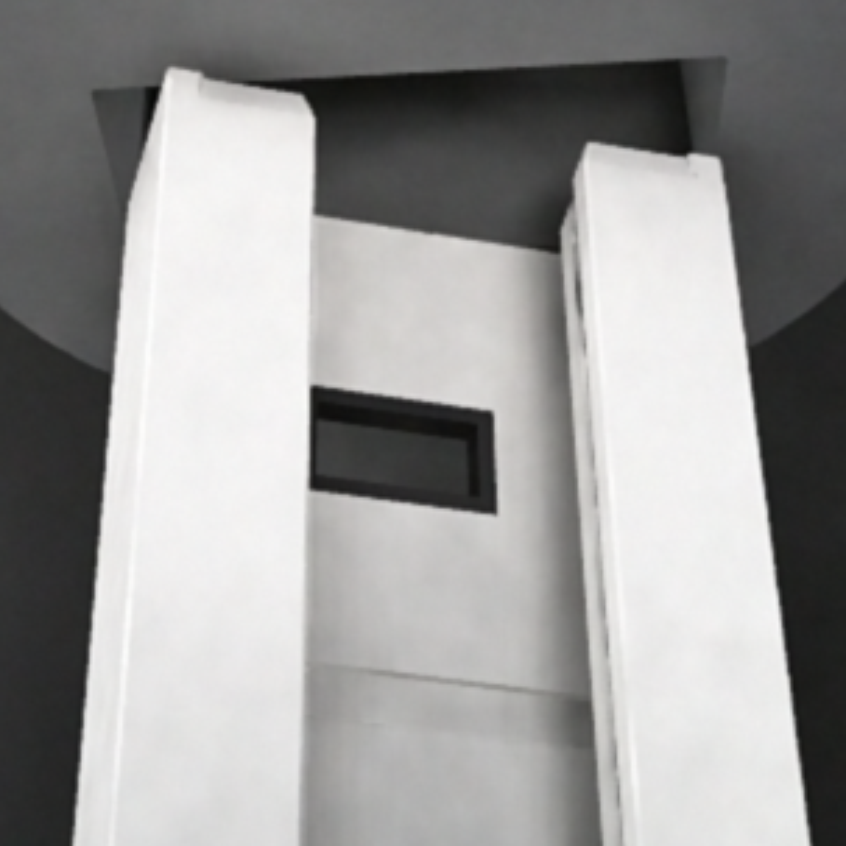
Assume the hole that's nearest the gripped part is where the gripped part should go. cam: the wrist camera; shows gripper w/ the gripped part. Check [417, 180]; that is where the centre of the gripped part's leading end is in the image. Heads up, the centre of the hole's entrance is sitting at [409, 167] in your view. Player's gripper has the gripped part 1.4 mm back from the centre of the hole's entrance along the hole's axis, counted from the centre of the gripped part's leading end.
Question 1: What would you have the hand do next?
Twist the gripped part 18° counterclockwise, as seen from its tail end. Then guide it straight in.
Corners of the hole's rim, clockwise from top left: [90, 89], [728, 56], [704, 238], [133, 263]
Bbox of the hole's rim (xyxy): [90, 56, 728, 263]
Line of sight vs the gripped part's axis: 53°
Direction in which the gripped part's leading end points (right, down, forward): [0.04, -0.81, 0.58]
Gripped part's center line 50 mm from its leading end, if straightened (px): [437, 720]
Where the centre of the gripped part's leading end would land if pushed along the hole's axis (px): [417, 167]
